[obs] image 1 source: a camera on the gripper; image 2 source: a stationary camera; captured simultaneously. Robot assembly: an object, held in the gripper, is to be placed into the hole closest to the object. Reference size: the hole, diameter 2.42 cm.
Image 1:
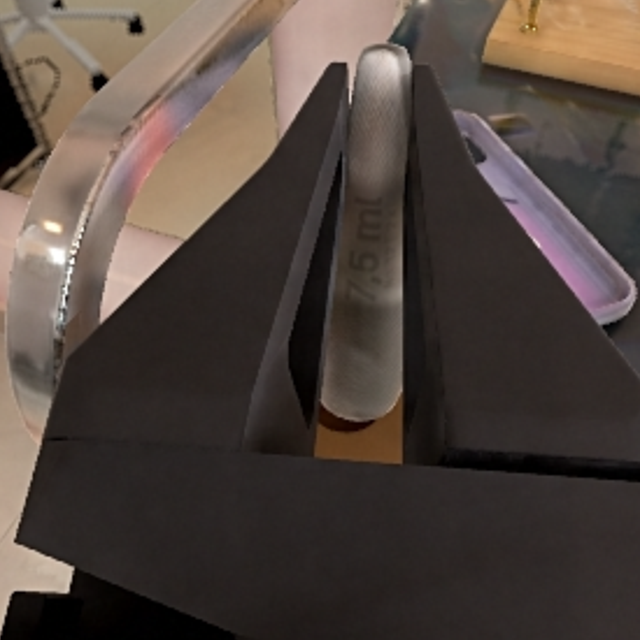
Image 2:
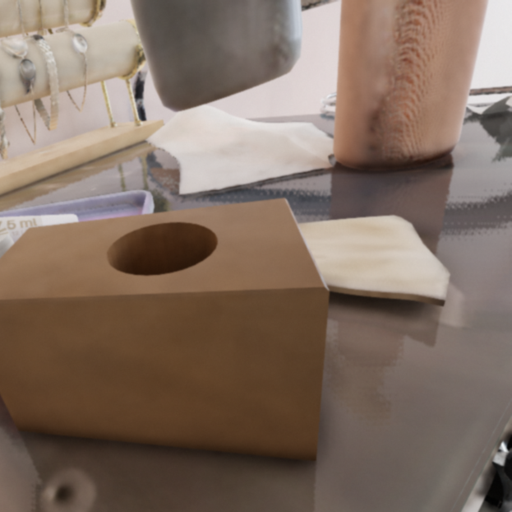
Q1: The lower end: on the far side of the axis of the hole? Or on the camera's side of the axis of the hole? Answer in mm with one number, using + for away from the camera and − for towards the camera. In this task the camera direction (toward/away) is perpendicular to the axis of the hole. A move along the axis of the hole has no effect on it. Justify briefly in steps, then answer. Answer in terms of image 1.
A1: Image 1: lower end at [358, 392], hole at [345, 398]
Image 2: lower end at [228, 92], hole at [159, 245]
Let g be the gap along the axis, d the offset away from image 1's camera, and s the offset to the right in image 1
s ≈ 3.5 mm
In image 1 it looks 1.6 mm out along the axis: 0.52 g + 0.85 d - 0.01 s = 1.6
In image 2 it looks 22.9 mm out along the axis: 0.89 g + 0.24 d + 0.38 s = 22.9
Solving: g = 28.4 mm, d = -15.5 mm
Final answer: -15.5

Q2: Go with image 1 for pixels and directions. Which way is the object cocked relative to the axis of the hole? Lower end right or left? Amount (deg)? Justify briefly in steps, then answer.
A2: Lower end at [358, 392]
50 mm back along its center line: [369, 236]
If it were straight, that would be at [365, 259]
The difference has a component of 2.6 px right
At about 4.92 px/mm, that's 2.6 / 4.92 = 0.5 mm
Its tail end leans asin(0.5 / 50) = 1° that way, so its lower end points left
Final answer: Left, 1 degree

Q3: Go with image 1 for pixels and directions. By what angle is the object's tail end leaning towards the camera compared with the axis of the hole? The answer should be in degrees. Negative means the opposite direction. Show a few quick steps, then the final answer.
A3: If it were straight, the object would be seen about 32° from end-on
It's seen about 40° from end-on
Its tail end leans 40 - 32 = 8° away from the camera, so its lower end points towards the camera
Final answer: -8
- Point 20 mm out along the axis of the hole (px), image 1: [346, 361]
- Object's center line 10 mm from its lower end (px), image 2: [215, 25]
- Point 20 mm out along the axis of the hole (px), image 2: [145, 155]
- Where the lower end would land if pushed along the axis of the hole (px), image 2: [237, 245]
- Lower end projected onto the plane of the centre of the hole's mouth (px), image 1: [355, 443]
